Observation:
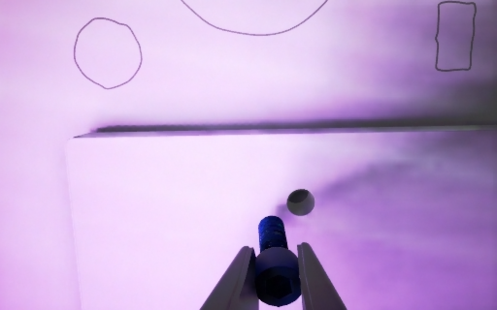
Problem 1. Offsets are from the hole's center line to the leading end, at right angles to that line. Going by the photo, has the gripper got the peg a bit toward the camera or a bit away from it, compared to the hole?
A bit away from the camera, 2 mm.
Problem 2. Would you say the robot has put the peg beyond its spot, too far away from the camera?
Yes
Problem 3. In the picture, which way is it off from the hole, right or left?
left
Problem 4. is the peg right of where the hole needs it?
no
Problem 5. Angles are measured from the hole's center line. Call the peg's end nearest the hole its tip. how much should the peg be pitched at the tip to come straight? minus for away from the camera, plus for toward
-10.7°
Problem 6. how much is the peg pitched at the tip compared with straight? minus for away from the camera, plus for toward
+10.7°
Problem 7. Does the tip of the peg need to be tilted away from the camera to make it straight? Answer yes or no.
yes
